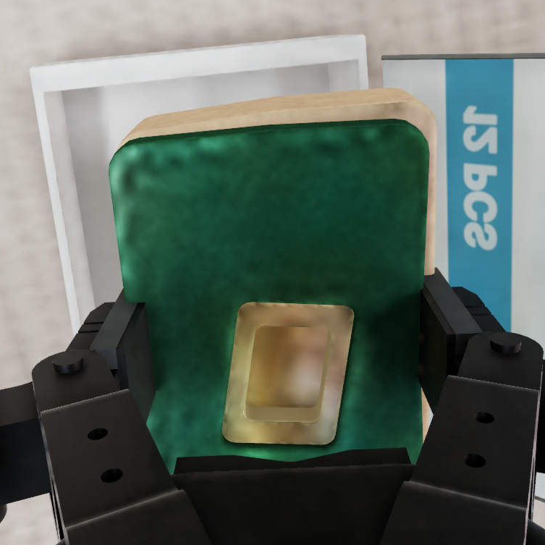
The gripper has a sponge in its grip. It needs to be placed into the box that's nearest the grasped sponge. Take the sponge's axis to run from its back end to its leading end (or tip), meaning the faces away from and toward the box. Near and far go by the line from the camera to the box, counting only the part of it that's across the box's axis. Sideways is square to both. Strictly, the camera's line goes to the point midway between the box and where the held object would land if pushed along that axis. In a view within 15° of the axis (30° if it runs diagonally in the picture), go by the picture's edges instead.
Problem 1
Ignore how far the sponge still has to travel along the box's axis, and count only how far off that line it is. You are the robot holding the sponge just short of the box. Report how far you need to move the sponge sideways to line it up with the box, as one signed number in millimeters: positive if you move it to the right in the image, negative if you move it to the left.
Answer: -10 mm

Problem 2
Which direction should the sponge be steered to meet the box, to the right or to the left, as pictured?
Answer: It should be steered to the left.

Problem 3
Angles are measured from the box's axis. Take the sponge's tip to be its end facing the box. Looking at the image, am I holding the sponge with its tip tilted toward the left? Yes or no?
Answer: No

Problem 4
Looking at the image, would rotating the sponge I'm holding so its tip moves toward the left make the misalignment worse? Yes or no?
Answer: No
